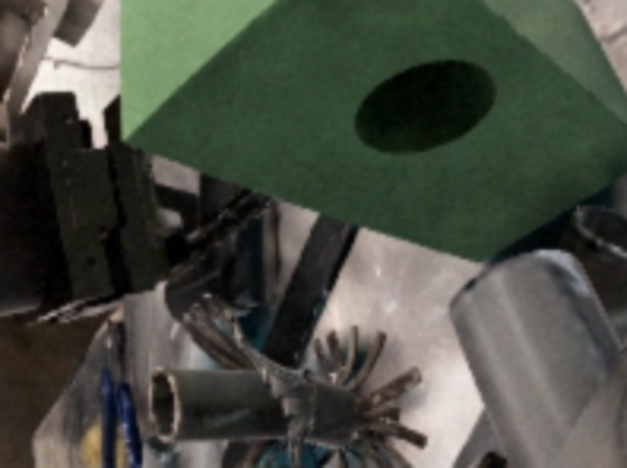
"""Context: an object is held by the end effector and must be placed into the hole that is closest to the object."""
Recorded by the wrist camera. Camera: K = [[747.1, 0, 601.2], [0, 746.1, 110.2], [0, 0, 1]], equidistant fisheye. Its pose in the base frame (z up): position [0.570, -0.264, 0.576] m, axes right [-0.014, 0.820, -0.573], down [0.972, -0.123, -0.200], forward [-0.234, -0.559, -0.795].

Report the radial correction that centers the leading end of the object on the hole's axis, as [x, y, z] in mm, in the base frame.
[1.0, -1.7, 2.4]
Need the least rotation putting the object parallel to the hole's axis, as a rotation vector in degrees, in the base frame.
[-3, 4, -5]
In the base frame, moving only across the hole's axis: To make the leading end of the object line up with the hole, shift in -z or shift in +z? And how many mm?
+z, 2.4 mm
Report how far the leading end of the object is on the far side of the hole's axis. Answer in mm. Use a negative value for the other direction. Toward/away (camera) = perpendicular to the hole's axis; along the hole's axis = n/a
0.7
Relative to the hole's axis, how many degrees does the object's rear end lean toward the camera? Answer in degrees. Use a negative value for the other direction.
7
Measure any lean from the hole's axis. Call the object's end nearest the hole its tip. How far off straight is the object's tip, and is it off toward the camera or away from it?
7°, away from the camera
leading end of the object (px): [513, 287]
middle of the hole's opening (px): [426, 110]
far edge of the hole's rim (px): [440, 146]
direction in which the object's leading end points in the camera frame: [-0.41, -0.70, 0.58]
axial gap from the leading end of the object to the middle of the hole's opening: 36.1 mm
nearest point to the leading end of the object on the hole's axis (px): [494, 292]
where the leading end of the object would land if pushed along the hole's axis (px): [443, 106]
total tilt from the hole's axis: 8 deg
